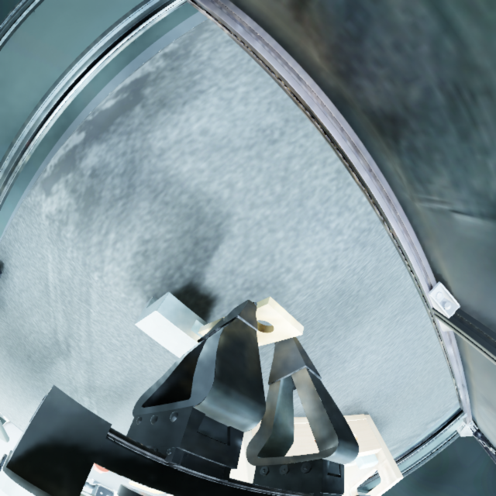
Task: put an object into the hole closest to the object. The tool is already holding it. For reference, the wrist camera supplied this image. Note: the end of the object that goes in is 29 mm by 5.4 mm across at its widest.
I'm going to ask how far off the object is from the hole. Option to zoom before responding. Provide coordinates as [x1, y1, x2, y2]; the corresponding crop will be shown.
[160, 250, 330, 420]
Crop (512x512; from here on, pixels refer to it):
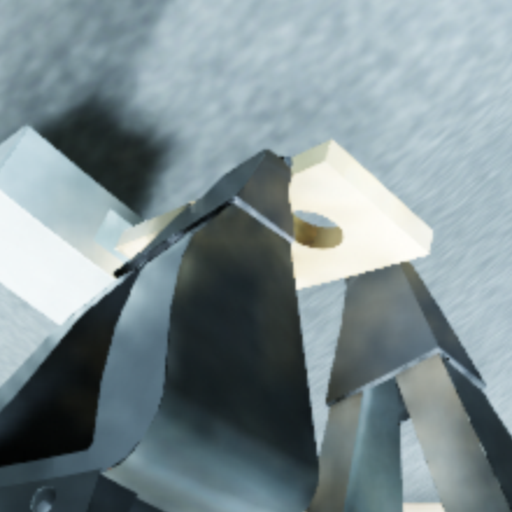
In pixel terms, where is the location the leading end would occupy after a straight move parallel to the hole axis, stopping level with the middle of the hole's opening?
(162, 272)
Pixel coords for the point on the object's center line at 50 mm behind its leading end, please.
(304, 227)
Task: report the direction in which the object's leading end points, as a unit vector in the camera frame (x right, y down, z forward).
[-0.65, 0.43, 0.63]
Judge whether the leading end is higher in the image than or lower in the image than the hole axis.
Lower
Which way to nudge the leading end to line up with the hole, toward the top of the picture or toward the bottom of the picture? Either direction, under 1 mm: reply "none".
Up
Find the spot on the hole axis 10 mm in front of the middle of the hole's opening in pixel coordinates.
(177, 256)
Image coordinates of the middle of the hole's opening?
(154, 264)
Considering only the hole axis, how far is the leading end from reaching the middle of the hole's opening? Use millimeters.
0 mm
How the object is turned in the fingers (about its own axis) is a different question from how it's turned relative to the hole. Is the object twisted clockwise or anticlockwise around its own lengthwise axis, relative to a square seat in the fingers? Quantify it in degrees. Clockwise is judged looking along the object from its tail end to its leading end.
Anticlockwise, 1°
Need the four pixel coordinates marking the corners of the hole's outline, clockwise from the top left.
(110, 208), (210, 285), (196, 316), (93, 239)
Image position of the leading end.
(163, 271)
